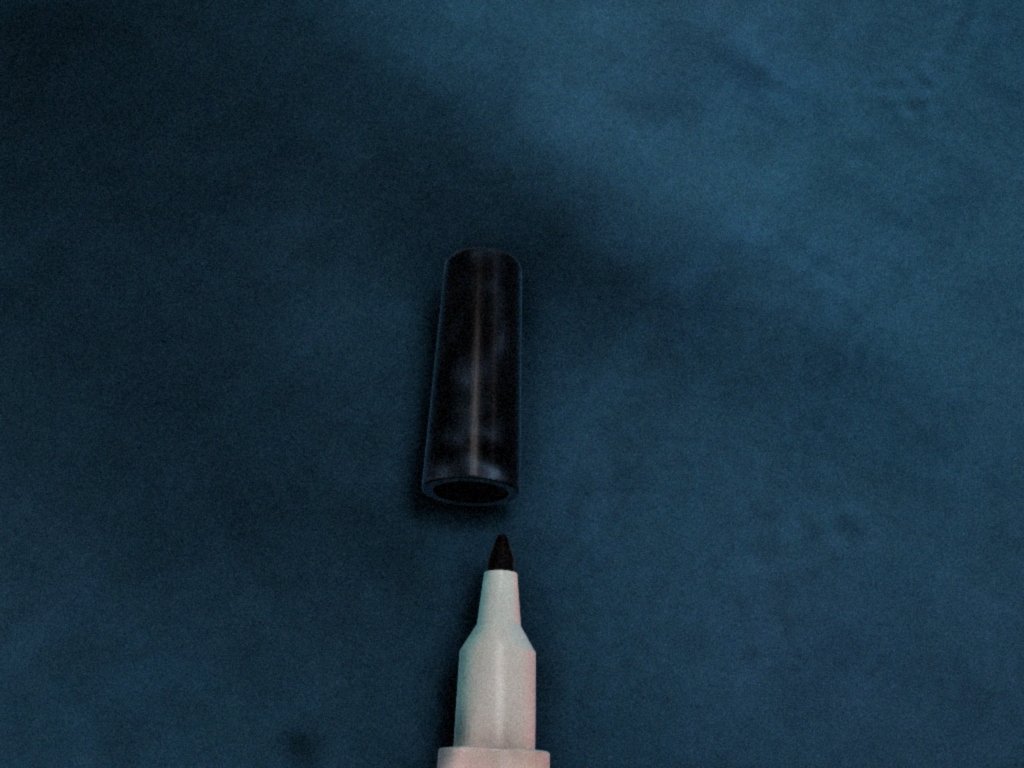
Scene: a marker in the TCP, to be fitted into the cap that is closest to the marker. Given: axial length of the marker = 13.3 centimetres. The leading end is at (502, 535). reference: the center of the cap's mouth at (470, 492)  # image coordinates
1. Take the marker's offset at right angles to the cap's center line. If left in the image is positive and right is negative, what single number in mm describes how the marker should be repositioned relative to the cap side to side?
+5.4 mm
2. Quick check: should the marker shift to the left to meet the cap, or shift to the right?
It should shift to the left.
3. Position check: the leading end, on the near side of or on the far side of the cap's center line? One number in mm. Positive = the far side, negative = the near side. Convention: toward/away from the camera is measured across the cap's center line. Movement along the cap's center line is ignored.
-4.0
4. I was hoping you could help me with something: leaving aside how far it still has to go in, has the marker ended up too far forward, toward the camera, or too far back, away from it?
forward
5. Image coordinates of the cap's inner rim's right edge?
(508, 494)
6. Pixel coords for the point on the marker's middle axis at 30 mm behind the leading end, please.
(494, 735)
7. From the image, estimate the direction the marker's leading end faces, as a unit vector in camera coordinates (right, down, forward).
[0.03, -0.92, 0.39]
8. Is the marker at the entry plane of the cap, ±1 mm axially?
no
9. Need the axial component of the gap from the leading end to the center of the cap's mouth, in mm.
8.1 mm
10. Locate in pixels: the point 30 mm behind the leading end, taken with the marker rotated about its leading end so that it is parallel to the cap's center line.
(493, 735)
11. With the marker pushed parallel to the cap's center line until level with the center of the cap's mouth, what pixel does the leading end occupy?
(504, 486)
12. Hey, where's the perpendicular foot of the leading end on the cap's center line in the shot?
(468, 540)
